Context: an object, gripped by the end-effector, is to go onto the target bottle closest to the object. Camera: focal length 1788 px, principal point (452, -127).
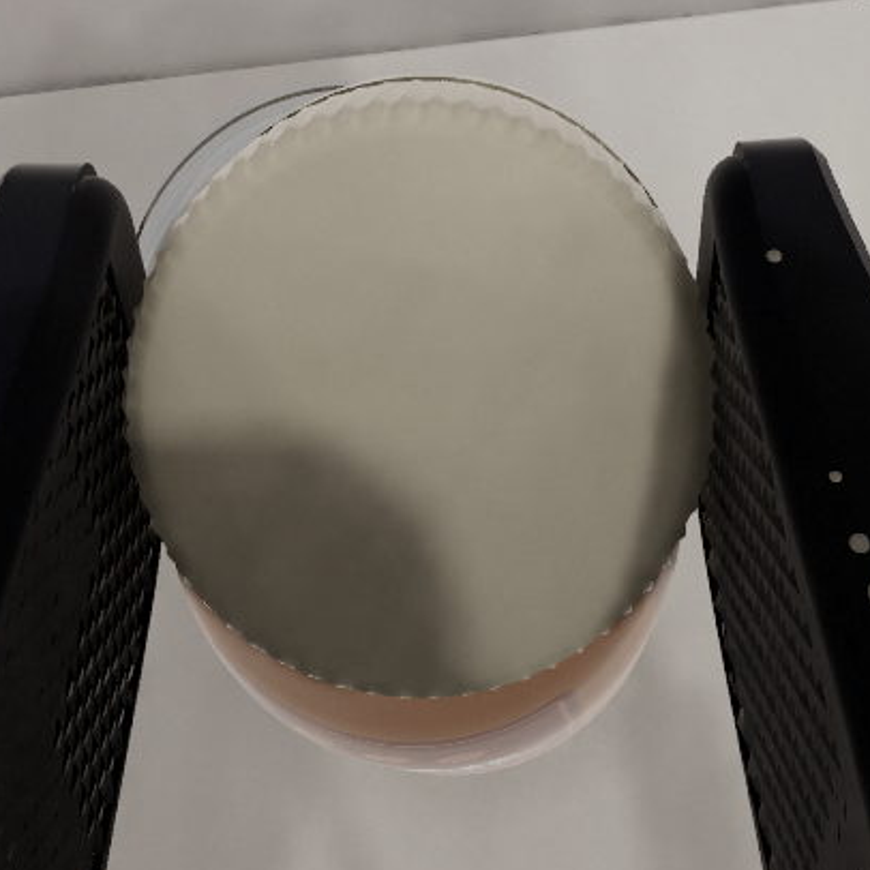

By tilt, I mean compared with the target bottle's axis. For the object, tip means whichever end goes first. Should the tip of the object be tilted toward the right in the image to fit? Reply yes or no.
yes
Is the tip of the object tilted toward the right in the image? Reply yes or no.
no
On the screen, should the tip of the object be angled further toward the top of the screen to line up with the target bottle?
No
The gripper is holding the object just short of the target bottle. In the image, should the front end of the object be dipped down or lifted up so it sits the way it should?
down
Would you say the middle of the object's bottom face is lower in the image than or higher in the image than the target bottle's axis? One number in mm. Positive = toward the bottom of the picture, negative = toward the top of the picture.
8
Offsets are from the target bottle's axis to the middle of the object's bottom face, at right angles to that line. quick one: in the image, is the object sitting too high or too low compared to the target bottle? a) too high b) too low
b
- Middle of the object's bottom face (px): (428, 336)
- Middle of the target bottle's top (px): (323, 255)
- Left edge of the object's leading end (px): (167, 341)
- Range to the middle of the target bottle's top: 12.3 cm
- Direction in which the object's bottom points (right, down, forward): [0.02, 0.04, 1.00]
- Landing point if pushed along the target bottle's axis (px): (439, 369)
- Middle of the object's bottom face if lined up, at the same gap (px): (304, 214)
